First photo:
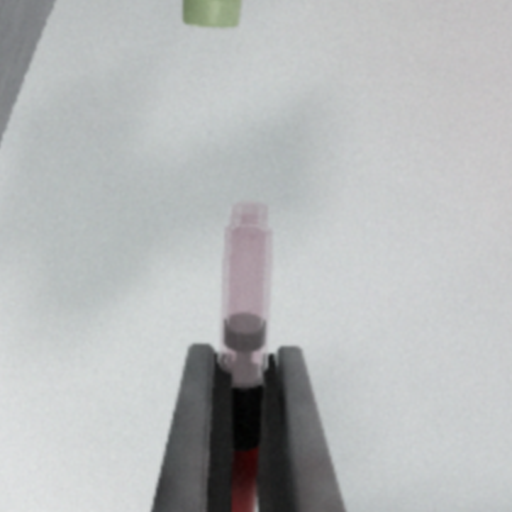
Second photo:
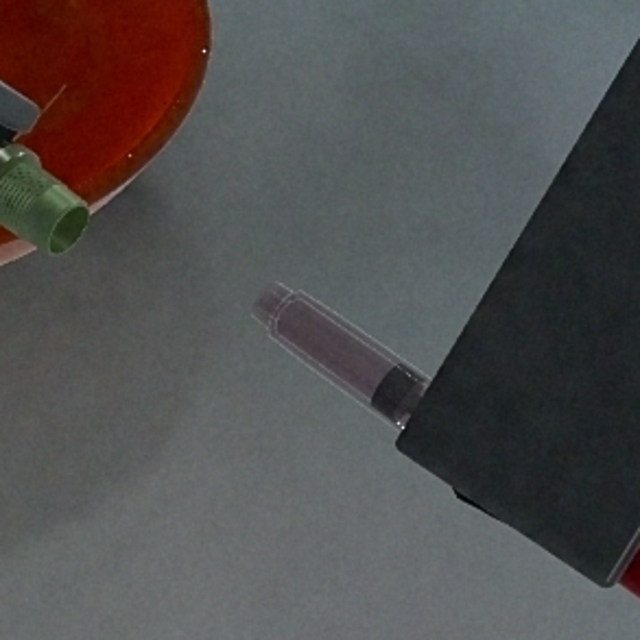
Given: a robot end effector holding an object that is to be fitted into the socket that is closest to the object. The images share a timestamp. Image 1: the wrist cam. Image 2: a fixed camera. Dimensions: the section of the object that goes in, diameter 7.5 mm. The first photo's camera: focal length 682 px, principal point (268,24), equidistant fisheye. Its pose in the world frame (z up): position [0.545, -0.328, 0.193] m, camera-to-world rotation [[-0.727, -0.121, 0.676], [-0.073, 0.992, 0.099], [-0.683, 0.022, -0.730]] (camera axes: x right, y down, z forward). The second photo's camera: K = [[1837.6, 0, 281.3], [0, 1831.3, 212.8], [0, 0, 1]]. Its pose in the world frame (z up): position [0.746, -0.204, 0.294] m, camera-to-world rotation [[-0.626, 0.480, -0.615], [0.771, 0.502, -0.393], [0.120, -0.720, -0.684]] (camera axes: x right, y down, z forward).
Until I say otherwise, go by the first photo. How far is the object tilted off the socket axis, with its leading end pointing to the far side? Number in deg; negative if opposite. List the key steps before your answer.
Leading end at (249,207)
50 mm back along its center line: (239,462)
If it were straight, that would be at (234,464)
The difference has a component of 2.4 px to the far side
At about 3.7 px/mm, that's 2.4 / 3.7 = 0.6 mm
Its tail end leans asin(0.6 / 50) = 1° that way, so its leading end points to the near side
Answer: -1
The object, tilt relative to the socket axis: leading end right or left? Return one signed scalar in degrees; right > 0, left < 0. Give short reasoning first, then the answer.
Leading end at (249,207)
50 mm back along its center line: (239,462)
If it were straight, that would be at (234,464)
The difference has a component of 5.7 px right
At about 5.79 px/mm, that's 5.7 / 5.79 = 1.0 mm
Its tail end leans asin(1.0 / 50) = 1° that way, so its leading end points left
Answer: -1
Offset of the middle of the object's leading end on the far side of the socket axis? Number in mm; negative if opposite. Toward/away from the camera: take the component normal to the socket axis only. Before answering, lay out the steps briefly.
The first photo: leading end at (249,207), socket at (210,24)
The second photo: leading end at (264,299), socket at (68,230)
Let g be the gap along the axis, d the offset away from the first photo's camera, and s the offset to the right in the first photo
s ≈ 7.0 mm
In the first photo it looks 25.9 mm out along the axis: 0.99 g - 0.11 d = 25.9
In the second photo it looks -7.2 mm across the axis (down is positive): 0.99 d - 0.13 s = -7.2
Solving: g = 25.5 mm, d = -6.4 mm
Answer: -6.4
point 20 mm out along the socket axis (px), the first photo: (204,156)
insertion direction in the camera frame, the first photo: [0.06, -0.99, -0.11]
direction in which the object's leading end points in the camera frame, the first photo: [0.05, -0.99, -0.12]
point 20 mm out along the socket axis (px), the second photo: (184,312)
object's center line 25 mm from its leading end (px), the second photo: (421,409)
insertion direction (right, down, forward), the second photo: [-0.77, -0.51, 0.38]
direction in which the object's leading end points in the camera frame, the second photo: [-0.77, -0.52, 0.37]
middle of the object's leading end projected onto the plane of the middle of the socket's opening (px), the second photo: (118,198)
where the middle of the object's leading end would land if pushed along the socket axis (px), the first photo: (260,32)
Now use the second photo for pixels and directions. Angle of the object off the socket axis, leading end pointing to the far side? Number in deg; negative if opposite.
-1
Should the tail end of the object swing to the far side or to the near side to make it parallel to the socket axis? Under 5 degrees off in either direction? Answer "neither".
neither
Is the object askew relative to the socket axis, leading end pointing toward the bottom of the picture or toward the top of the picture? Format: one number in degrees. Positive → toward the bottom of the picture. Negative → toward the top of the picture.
-1
